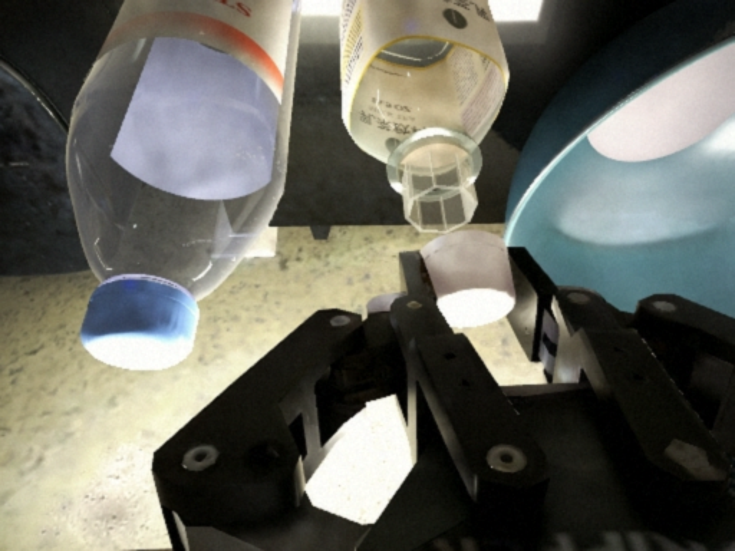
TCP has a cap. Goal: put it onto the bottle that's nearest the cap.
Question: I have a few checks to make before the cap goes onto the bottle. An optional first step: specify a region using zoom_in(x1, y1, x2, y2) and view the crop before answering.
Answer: zoom_in(330, 160, 560, 390)
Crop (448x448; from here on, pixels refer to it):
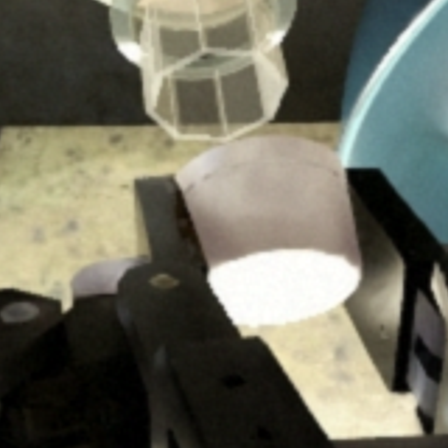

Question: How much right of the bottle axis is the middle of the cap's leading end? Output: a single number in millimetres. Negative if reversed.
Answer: +4.3

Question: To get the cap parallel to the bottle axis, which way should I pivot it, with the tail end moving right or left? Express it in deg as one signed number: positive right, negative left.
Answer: +1

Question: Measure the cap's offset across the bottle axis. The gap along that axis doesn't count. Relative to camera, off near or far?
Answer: Far

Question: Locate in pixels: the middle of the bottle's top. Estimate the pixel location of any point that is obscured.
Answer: (215, 97)

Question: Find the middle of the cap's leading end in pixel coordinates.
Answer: (256, 185)

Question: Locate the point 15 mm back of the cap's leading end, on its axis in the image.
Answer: (268, 263)

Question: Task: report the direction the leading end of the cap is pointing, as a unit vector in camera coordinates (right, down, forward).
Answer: [-0.04, -0.86, 0.51]

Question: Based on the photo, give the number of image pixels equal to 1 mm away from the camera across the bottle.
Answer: 4.0

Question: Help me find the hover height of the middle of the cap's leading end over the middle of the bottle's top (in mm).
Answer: 11.1 mm

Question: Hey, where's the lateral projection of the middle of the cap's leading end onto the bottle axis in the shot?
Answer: (223, 149)

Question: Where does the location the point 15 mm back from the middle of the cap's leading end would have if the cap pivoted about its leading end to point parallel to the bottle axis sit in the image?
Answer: (269, 260)

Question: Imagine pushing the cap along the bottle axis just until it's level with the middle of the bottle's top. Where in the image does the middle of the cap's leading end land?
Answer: (247, 134)

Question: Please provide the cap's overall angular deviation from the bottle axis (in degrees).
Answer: 4°
